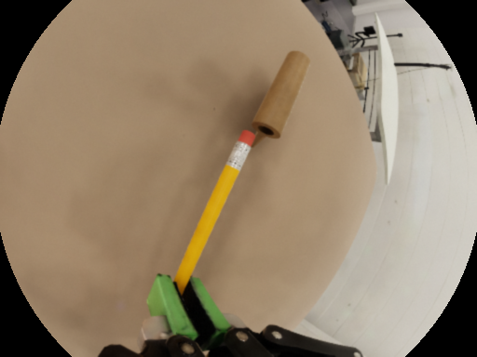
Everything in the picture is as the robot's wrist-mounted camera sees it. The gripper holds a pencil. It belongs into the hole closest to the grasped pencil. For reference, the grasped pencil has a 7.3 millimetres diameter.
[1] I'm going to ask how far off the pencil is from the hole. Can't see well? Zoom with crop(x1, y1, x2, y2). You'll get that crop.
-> crop(200, 90, 310, 200)
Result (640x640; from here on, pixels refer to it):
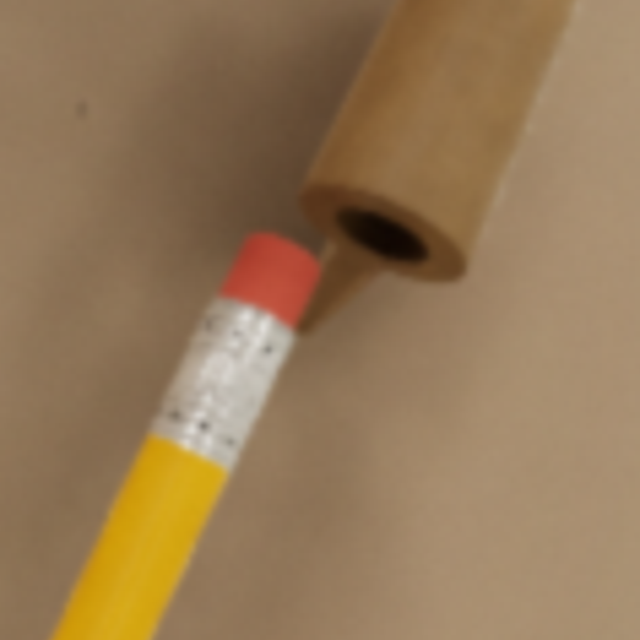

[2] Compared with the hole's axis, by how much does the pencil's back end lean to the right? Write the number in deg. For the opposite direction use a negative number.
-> 0

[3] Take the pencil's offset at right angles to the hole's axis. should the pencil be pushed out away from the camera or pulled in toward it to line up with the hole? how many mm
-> pushed out away from the camera, 3.6 mm

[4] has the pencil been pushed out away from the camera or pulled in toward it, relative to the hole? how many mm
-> pulled in toward the camera, 3.6 mm
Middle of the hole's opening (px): (381, 236)
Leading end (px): (285, 251)
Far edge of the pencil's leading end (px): (281, 263)
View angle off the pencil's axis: 71°
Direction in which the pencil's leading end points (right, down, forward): [0.42, -0.90, 0.06]
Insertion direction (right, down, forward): [0.43, -0.90, 0.05]
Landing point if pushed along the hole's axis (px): (316, 187)
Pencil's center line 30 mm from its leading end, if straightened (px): (122, 588)
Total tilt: 1°
